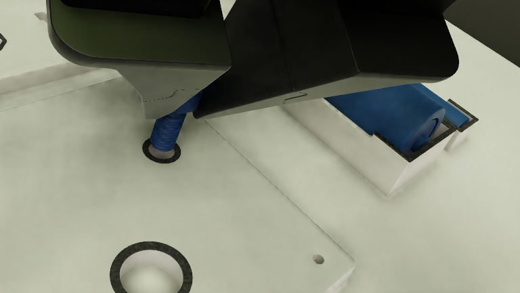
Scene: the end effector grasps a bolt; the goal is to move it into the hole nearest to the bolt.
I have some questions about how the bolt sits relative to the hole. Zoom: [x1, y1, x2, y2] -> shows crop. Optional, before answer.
[100, 70, 200, 170]
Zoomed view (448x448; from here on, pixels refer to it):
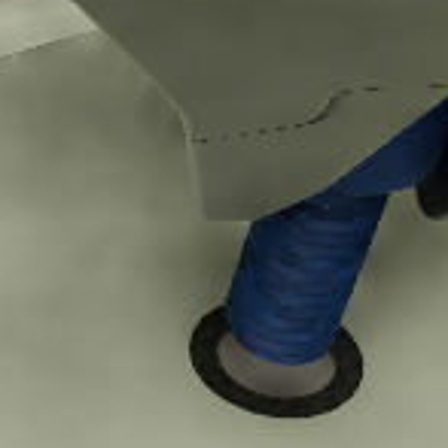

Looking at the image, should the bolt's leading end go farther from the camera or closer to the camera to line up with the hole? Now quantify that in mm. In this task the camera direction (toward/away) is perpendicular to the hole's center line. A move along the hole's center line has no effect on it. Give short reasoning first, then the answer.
Lower end at [279, 322], hole at [277, 356]
Gap along the axis ≈ 5.6 mm
Pushed straight in, it lands at [267, 376]
Its miss has a component of 22.3 px closer to the camera
Scale that way ≈ 9.18 px/mm
Offset = 22.3 / 9.18 = 2.4 mm
Answer: 2.4 mm farther

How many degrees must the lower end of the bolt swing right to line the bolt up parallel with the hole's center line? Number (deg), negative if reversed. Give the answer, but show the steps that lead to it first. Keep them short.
Lower end at [279, 322]
10 mm back along its center line: [309, 232]
If it were straight, that would be at [302, 220]
The difference has a component of 9.0 px right
At about 14.53 px/mm, that's 9.0 / 14.53 = 0.6 mm
Its top leans asin(0.6 / 10) = 3° that way, so its lower end points left
Answer: +3

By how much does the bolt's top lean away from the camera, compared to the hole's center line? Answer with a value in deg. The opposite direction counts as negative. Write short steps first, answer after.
If it were straight, the bolt would be seen about 48° from end-on
It's seen about 42° from end-on
Its top leans 48 - 42 = 6° closer to the camera, so its lower end points farther from the camera
Answer: -6

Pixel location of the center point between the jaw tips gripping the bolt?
[314, 168]

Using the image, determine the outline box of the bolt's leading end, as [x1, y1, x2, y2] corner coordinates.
[222, 279, 335, 366]

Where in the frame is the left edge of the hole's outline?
[218, 343]

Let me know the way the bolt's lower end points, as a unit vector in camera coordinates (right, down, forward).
[-0.33, 0.63, 0.70]

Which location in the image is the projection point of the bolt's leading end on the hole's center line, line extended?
[289, 302]
